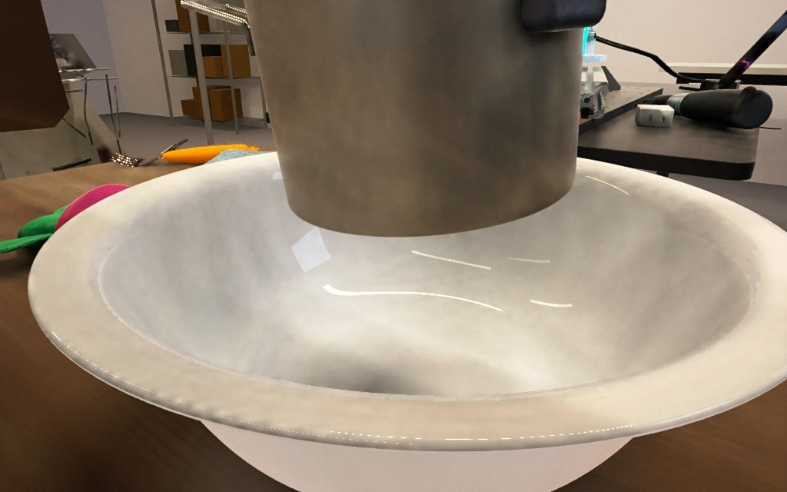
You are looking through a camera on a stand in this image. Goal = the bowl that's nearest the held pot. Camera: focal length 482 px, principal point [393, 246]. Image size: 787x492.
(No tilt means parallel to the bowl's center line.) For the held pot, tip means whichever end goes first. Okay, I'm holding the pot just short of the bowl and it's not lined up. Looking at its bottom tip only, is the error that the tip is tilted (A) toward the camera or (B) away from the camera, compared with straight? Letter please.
B
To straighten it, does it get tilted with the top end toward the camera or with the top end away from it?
Top away
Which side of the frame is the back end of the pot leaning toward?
Left
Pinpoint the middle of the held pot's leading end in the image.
[427, 182]
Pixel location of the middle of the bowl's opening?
[415, 202]
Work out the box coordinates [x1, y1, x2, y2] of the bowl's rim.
[73, 146, 780, 398]
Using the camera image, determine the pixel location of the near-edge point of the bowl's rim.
[402, 400]
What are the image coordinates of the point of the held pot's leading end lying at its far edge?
[426, 149]
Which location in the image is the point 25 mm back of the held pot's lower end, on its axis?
[421, 103]
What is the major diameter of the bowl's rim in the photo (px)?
708
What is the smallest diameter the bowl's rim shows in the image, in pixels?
251
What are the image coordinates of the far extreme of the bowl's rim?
[418, 146]
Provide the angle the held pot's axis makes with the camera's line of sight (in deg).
73
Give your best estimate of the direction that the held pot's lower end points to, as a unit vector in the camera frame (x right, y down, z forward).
[0.11, 0.90, 0.41]
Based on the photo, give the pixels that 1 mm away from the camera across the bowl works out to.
0.9
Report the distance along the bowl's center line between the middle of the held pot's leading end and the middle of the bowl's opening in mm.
6.4 mm
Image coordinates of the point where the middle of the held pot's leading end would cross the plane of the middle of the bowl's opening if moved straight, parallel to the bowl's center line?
[427, 201]
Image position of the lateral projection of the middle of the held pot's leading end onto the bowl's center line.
[415, 183]
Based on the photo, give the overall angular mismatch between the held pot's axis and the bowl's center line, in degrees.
7
